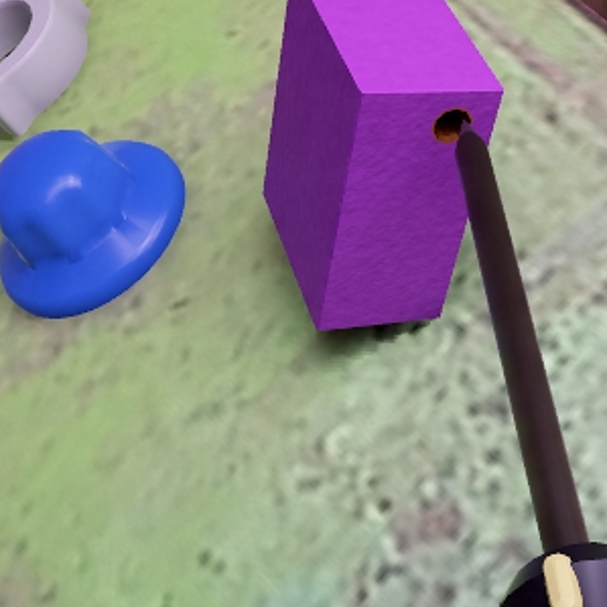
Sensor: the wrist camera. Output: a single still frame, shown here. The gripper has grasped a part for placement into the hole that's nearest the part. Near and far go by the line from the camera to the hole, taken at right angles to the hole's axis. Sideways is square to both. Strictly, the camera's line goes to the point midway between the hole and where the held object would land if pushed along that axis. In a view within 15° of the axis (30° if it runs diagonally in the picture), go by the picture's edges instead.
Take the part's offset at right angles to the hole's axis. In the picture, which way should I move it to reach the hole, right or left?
left
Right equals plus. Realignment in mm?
-2 mm
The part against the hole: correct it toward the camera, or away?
away
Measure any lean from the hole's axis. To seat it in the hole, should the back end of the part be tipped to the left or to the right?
right
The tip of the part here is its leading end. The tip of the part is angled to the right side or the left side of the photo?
It is angled to the right side.
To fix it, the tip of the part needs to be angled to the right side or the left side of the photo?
It needs to be angled to the left side.
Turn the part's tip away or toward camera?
toward
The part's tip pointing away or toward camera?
away
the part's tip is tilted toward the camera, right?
no
